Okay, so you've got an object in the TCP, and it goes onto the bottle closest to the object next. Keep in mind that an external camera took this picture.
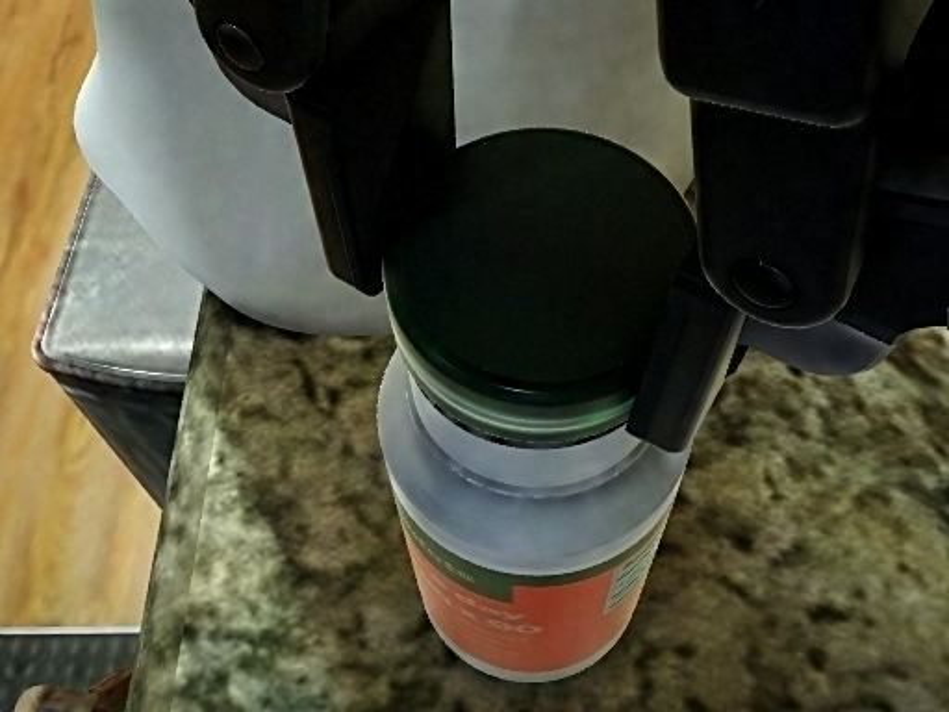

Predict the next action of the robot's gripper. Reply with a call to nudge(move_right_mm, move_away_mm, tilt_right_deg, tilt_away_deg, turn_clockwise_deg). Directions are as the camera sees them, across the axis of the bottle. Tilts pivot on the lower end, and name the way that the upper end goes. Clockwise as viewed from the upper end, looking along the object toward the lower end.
nudge(-0.1, 0.3, -1, 6, 0)
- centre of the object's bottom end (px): (539,305)
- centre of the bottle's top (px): (537,328)
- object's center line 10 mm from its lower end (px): (542,266)
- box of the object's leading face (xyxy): [392, 184, 688, 444]
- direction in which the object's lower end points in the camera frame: [0.02, 0.44, 0.90]
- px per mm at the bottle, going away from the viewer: 6.0
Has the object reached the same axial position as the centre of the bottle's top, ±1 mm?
no
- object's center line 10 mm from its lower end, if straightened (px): (541,259)
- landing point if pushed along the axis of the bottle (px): (538,330)
